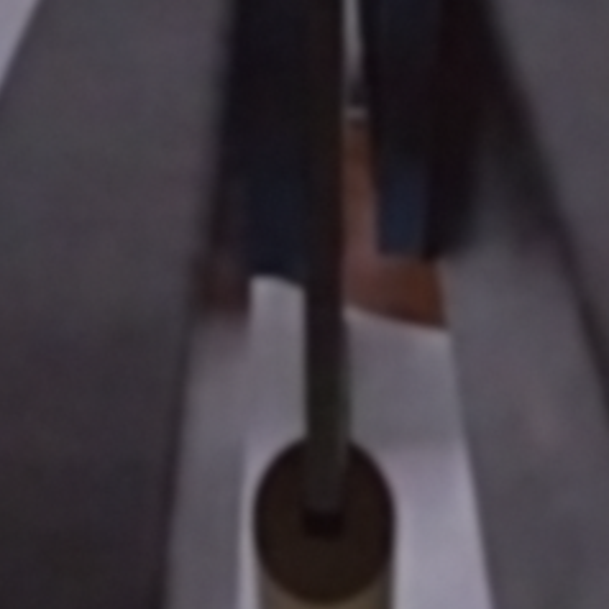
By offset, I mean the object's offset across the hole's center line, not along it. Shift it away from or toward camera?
Toward
